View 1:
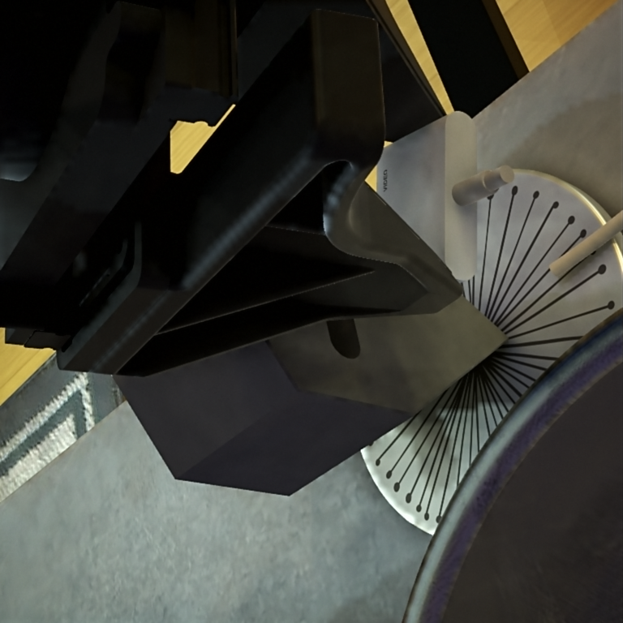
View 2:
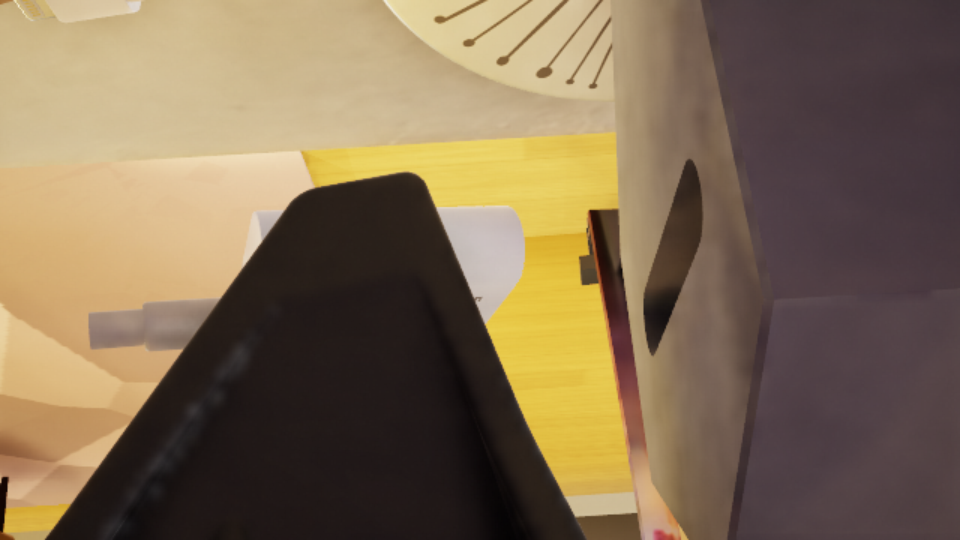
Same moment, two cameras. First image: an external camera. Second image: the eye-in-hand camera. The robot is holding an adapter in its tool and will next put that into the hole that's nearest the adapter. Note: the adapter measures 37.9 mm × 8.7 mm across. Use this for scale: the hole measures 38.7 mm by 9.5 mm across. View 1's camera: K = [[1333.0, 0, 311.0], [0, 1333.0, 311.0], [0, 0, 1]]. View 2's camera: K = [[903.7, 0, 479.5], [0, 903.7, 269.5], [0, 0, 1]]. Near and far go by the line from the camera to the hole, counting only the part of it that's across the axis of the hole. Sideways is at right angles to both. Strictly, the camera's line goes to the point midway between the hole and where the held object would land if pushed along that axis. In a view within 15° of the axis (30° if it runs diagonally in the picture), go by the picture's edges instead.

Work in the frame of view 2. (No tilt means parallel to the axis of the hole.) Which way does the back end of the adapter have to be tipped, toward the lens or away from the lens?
Away from the lens

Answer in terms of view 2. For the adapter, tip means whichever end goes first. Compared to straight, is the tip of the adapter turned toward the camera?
No

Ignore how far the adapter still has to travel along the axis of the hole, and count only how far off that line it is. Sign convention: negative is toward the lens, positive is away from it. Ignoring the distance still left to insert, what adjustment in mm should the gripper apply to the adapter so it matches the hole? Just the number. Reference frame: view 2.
-1.9

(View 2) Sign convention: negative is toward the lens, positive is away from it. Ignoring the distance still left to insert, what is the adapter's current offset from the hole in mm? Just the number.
1.9

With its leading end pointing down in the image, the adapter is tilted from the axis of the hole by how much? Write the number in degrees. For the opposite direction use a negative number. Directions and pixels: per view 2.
0

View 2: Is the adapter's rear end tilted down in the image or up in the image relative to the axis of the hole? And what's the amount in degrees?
0°

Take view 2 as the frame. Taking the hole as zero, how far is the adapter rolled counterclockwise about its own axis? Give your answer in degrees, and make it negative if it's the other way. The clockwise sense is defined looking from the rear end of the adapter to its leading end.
0

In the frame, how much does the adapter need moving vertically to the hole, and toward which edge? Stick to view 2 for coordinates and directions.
2.8 mm, toward the top edge

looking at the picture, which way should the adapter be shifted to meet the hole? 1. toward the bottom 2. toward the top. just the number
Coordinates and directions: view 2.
2
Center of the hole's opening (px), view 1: (333, 288)
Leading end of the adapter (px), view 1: (390, 224)
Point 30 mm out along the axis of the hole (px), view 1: (418, 222)
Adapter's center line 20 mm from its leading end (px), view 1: (444, 202)
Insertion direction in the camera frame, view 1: [-0.63, 0.48, 0.61]
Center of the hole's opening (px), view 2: (668, 270)
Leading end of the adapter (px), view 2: (467, 306)
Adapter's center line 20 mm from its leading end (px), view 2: (297, 316)
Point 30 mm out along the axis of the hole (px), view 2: (410, 285)
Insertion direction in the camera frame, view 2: [1.00, -0.06, 0.00]
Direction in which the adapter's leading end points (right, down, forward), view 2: [0.93, -0.04, 0.37]
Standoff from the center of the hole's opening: 23.6 mm
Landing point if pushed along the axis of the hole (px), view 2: (666, 294)
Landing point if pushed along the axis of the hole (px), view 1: (325, 276)
